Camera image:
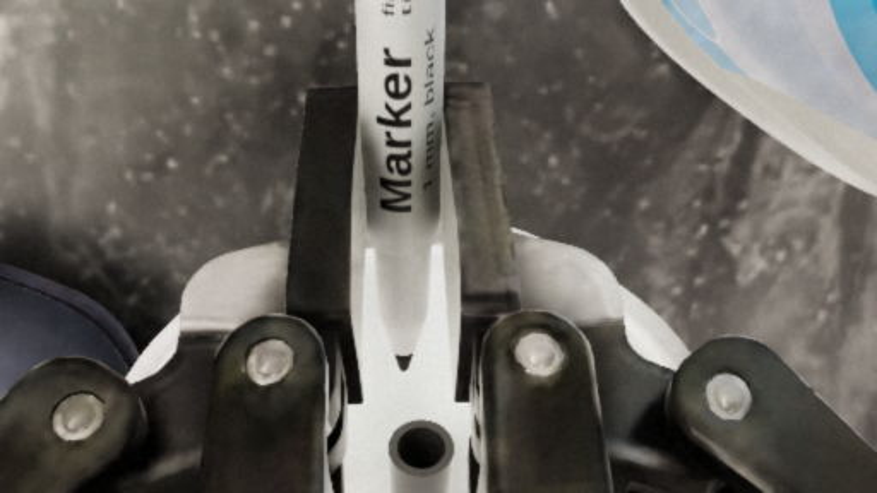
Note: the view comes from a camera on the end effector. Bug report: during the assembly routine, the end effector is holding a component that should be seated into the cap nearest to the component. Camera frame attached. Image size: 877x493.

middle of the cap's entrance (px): [421, 447]
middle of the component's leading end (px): [403, 369]
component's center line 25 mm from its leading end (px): [402, 274]
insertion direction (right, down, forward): [-0.03, 0.69, 0.72]
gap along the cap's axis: 28 mm
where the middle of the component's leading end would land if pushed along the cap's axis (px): [403, 457]
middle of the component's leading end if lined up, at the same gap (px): [423, 359]

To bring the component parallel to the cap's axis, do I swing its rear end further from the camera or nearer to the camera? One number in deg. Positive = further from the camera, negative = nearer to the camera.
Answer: 1

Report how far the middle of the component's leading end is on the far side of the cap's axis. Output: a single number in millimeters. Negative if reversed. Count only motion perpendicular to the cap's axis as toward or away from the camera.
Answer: -2

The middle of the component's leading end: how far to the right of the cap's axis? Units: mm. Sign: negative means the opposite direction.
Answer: -3

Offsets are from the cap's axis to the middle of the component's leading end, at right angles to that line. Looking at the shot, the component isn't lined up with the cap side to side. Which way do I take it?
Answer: Right
